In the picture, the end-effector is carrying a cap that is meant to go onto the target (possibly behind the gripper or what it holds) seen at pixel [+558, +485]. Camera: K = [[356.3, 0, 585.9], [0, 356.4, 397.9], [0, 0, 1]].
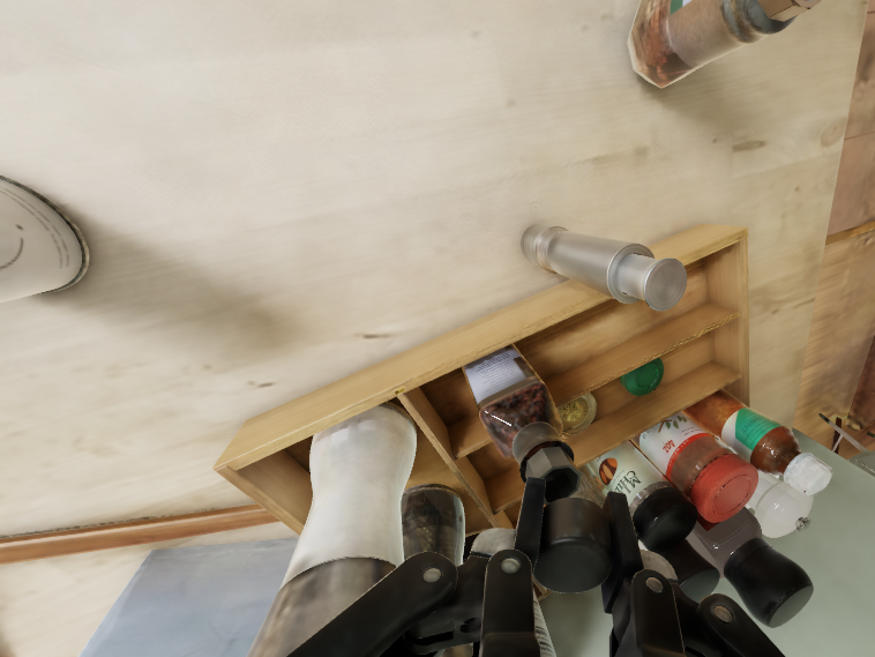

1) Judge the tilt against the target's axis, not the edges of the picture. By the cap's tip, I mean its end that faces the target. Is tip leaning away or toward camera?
away
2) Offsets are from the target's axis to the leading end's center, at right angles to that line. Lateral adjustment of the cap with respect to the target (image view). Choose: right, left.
Right
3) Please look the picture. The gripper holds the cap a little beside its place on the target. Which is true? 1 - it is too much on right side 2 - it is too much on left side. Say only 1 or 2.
2
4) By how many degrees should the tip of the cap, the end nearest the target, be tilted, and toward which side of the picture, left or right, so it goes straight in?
20.9° to the left
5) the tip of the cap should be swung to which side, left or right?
left
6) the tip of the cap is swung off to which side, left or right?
right
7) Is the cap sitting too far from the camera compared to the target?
No
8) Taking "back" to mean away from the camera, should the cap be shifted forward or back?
back
